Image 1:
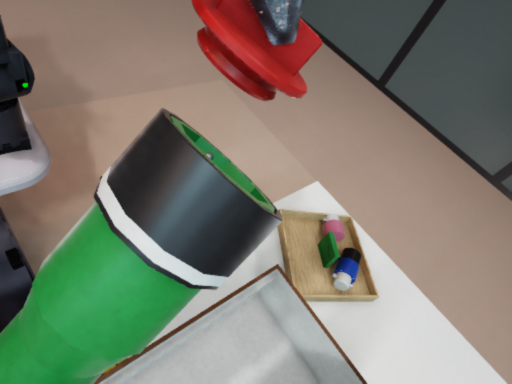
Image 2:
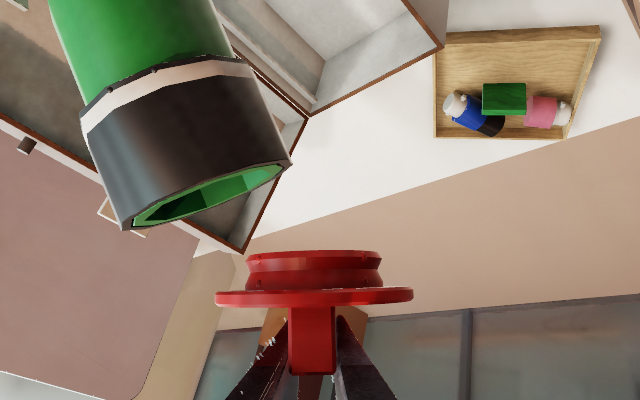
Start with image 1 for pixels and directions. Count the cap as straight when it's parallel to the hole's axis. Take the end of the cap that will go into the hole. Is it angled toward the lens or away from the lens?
Away from the lens
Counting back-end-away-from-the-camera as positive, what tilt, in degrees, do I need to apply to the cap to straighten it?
22 degrees
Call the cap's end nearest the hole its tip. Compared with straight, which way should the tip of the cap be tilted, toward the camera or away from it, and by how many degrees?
Toward the camera, 22°
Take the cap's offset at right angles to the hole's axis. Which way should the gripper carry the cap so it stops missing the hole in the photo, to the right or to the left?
It should carry it to the right.
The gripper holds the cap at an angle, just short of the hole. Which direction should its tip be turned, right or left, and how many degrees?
Left, 2 degrees
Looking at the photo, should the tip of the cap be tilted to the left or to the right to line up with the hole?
To the left.
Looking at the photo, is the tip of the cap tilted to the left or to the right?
To the right.
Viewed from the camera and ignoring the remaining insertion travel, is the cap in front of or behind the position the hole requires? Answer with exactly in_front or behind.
behind
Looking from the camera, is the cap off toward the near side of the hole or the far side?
Far side
